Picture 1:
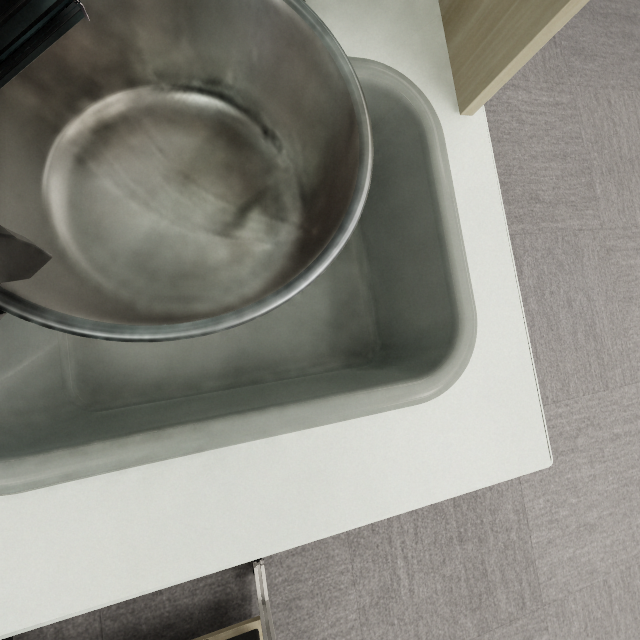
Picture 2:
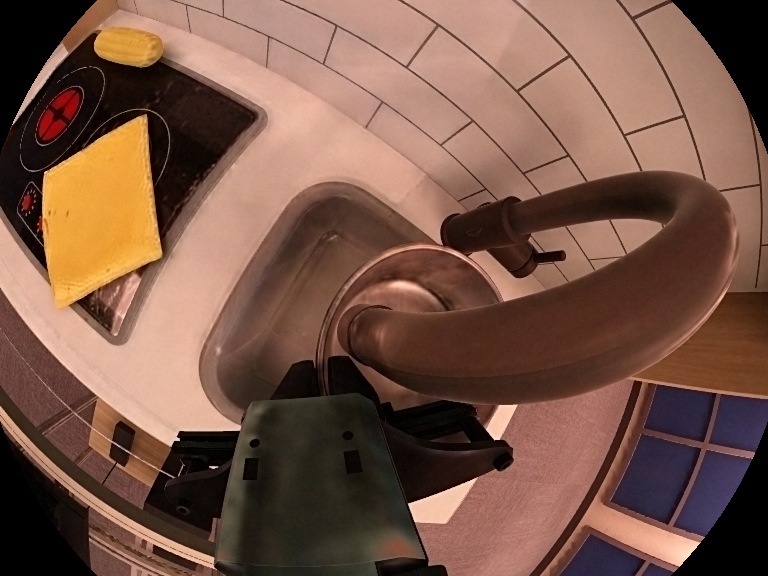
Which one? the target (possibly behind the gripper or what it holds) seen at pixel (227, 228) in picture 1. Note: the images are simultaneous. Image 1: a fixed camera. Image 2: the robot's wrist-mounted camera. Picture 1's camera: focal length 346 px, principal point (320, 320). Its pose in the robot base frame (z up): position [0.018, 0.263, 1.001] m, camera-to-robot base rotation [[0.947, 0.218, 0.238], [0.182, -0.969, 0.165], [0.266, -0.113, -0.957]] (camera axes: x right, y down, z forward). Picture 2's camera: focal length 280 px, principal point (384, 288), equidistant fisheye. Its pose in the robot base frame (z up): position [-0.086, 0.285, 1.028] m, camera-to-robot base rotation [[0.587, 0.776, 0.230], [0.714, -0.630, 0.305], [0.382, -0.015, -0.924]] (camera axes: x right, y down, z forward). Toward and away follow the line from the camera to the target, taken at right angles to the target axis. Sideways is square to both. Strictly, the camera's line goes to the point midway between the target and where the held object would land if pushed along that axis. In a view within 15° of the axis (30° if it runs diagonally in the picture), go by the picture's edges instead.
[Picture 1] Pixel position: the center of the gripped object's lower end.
(185, 206)

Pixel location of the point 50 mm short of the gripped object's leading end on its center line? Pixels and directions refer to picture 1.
(155, 110)

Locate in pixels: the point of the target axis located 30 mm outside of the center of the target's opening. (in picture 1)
(227, 196)

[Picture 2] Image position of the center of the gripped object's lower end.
(393, 349)

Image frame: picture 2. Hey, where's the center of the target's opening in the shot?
(399, 361)

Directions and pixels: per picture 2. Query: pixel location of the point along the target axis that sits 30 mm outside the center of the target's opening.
(420, 372)

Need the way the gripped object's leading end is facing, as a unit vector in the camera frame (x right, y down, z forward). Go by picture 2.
[-0.38, 0.09, 0.92]

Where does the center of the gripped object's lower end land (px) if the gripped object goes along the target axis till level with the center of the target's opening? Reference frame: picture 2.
(386, 346)

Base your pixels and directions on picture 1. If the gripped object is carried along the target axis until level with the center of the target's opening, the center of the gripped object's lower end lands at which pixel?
(188, 218)

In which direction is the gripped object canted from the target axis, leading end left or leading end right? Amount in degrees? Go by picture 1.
right, 2°

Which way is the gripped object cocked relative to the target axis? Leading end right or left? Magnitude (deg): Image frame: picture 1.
right, 2°

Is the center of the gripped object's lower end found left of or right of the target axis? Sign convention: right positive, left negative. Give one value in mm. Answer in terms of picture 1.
-15.4

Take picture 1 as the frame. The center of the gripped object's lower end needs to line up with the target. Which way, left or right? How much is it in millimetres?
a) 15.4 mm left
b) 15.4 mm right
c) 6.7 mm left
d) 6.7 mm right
b

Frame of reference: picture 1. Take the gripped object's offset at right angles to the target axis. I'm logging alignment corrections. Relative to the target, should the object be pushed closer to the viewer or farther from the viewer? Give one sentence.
It should be pushed closer to the viewer.

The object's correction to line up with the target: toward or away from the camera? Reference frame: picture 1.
Toward

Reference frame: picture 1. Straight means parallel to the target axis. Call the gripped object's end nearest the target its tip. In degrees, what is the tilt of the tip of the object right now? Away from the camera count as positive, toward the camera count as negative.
-3°

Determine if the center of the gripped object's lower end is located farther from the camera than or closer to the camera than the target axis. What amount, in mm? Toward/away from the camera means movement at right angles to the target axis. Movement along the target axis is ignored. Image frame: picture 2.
closer, 15.1 mm

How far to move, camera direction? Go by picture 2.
15.1 mm away from the camera.
